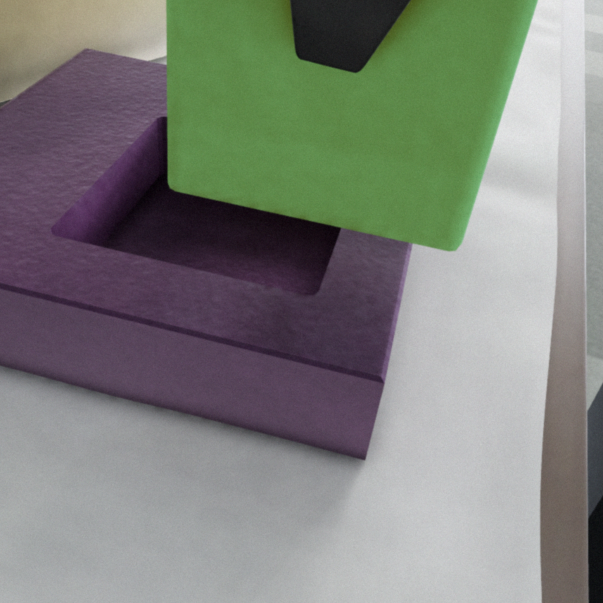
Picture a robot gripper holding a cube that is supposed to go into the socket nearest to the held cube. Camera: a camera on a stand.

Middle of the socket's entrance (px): [225, 191]
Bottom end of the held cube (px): [335, 155]
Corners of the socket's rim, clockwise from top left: [160, 115], [365, 159], [316, 297], [45, 233]
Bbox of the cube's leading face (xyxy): [165, 81, 464, 257]
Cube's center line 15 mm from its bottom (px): [345, 95]
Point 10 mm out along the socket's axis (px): [226, 157]
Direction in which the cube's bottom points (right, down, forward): [-0.14, 0.79, 0.59]
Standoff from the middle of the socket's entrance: 16.4 mm
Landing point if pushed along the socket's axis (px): [327, 212]
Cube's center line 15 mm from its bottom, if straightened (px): [344, 95]

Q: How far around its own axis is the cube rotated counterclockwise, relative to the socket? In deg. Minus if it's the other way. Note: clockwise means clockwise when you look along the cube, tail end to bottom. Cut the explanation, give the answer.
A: 2

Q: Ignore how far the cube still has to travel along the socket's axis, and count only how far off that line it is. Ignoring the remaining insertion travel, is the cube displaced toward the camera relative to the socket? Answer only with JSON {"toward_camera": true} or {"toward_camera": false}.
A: {"toward_camera": true}

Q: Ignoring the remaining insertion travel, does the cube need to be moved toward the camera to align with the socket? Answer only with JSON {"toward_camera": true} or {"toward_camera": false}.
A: {"toward_camera": false}

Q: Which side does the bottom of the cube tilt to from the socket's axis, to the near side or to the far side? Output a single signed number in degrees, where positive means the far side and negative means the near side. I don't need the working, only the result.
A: -1
